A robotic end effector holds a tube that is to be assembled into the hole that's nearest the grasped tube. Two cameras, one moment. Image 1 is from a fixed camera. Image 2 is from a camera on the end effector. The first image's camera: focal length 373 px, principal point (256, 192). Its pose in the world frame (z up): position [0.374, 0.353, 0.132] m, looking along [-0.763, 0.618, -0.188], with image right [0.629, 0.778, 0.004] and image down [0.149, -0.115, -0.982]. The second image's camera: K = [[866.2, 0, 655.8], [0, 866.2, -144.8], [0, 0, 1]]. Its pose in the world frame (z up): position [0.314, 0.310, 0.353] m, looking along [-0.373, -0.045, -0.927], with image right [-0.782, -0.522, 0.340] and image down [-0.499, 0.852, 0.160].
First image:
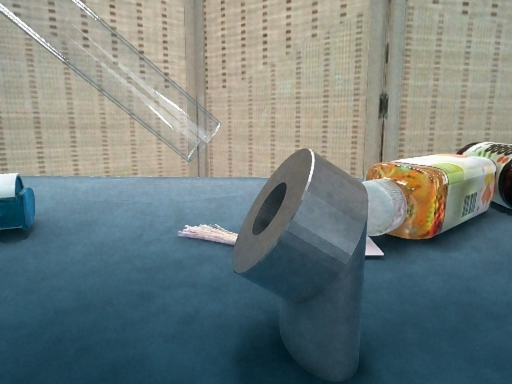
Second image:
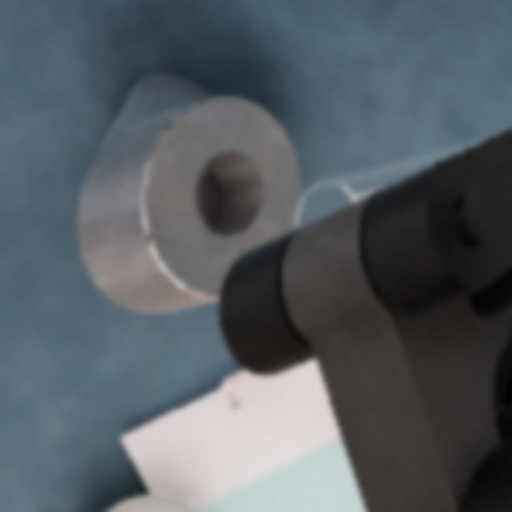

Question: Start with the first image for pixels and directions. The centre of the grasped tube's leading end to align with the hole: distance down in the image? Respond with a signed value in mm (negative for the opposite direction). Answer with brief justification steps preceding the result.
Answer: Leading end at (204, 142), hole at (268, 208)
Gap along the axis ≈ 33.0 mm
Pushed straight in, it lands at (274, 185)
Its miss has a component of 22.9 px up in the image
Scale that way ≈ 2.53 px/mm
Offset = 22.9 / 2.53 = 9.1 mm
Final answer: 9.1
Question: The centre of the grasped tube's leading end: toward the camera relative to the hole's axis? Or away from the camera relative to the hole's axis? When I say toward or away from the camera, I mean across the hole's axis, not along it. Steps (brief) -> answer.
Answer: The first image: leading end at (204, 142), hole at (268, 208)
The second image: leading end at (326, 219), hole at (230, 192)
Let g be the gap along the axis, d the offset away from the first image's camera, and s the offset downward in the first image
s ≈ -9.0 mm
In the first image it looks 34.4 mm out along the axis: 0.96 g + 0.28 d + 0.01 s = 34.4
In the second image it looks 13.6 mm across the axis (down is positive): 0.8 d - 0.6 s = 13.6
Solving: g = 32.9 mm, d = 10.2 mm
Final answer: away
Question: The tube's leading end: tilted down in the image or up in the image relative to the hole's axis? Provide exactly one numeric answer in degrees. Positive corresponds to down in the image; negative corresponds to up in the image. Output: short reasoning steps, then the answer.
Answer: Leading end at (204, 142)
50 mm back along its center line: (92, 49)
If it were straight, that would be at (83, 68)
The difference has a component of 20.4 px up in the image
At about 2.84 px/mm, that's 20.4 / 2.84 = 7.2 mm
Its tail end leans asin(7.2 / 50) = 8° that way, so its leading end points down in the image
Final answer: 8
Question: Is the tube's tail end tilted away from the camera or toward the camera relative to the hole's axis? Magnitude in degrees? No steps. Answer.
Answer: toward, 6°
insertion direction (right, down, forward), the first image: [0.84, 0.50, 0.23]
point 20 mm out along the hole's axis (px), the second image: (284, 177)
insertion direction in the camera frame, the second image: [-0.90, 0.33, 0.30]
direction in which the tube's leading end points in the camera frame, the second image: [-0.82, 0.34, 0.46]
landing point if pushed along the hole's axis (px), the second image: (234, 243)
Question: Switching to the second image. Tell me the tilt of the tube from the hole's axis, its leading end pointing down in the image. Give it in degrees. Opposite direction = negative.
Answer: -1
